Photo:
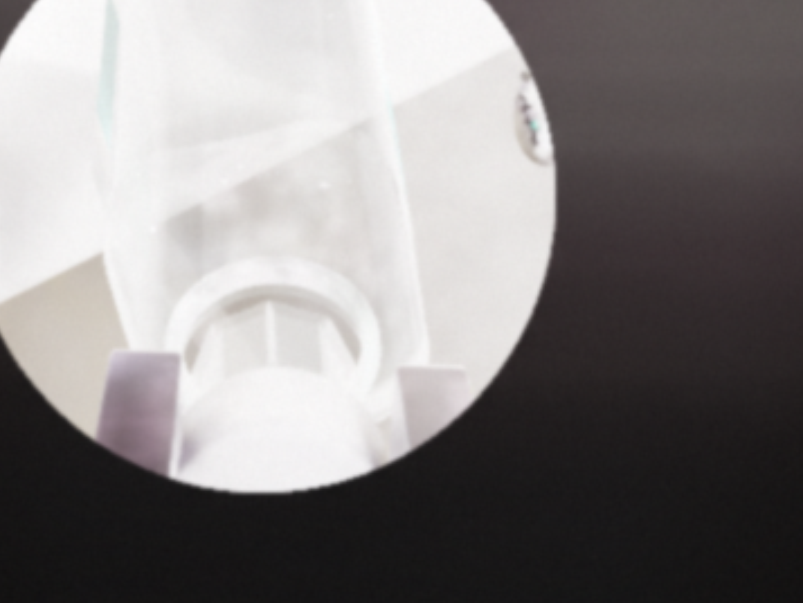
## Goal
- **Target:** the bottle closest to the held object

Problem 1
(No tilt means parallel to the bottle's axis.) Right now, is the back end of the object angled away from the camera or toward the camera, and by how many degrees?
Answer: Toward the camera, 19 degrees
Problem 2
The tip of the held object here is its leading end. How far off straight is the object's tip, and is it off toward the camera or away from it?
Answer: 19°, away from the camera
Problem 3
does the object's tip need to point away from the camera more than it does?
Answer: no
